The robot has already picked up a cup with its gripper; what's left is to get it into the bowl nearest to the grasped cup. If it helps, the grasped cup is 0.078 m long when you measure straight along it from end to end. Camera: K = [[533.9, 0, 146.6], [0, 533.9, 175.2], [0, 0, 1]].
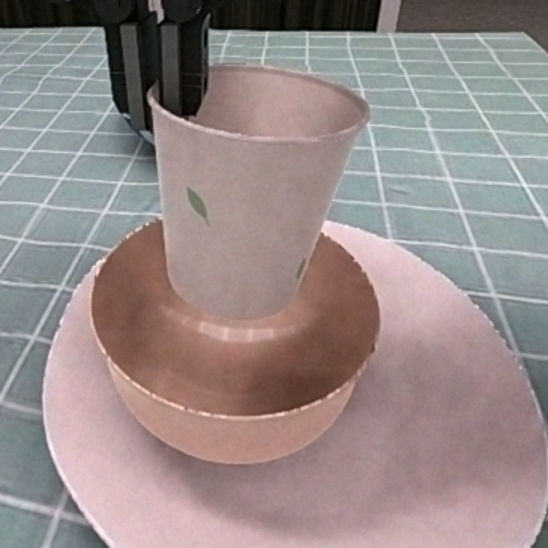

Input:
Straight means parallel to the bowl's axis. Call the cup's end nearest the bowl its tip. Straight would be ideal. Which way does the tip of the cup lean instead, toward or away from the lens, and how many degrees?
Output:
Toward the lens, 5°

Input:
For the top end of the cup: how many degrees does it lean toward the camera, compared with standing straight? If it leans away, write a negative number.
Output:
-5°

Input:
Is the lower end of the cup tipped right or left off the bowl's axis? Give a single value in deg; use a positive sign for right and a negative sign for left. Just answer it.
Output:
-5

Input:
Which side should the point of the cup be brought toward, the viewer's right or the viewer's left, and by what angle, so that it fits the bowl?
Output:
The viewer's right, 5°

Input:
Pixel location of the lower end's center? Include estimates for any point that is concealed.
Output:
(231, 278)

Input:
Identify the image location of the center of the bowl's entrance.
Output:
(228, 289)

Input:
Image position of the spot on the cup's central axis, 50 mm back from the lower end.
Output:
(245, 168)

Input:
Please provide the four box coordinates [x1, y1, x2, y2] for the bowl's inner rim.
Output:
[91, 207, 375, 415]

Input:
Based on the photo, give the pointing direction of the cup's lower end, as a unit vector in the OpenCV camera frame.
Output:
[-0.03, 0.88, 0.47]

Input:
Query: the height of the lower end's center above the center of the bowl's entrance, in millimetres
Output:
7.0 mm

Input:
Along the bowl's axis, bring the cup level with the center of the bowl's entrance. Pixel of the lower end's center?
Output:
(230, 290)
